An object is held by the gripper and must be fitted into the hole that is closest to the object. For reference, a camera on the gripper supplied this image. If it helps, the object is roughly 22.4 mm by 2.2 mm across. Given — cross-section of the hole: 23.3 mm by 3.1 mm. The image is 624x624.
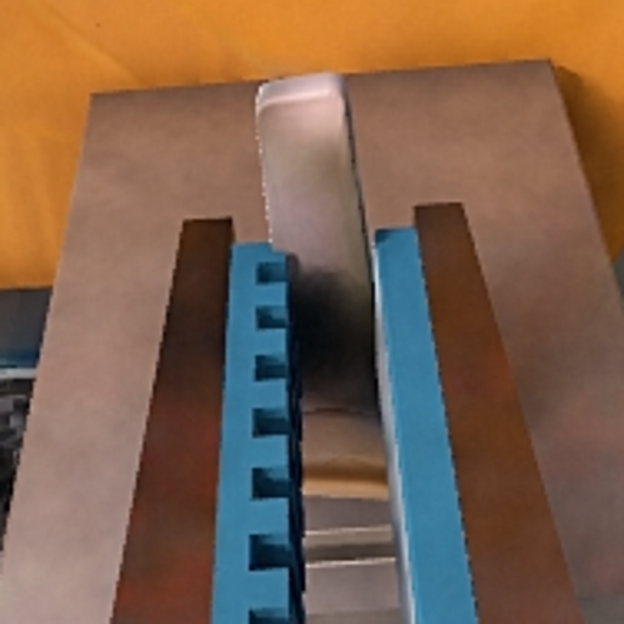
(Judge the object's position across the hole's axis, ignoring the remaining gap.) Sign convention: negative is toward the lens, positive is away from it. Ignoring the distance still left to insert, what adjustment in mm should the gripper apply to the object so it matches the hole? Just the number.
-5.3
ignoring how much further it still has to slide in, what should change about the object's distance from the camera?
make it closer
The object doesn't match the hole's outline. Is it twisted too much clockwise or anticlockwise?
clockwise
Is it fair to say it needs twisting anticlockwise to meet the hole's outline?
Yes
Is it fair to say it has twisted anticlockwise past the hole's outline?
No
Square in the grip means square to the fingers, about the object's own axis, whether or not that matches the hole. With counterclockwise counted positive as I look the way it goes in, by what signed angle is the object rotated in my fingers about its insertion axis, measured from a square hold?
-6°
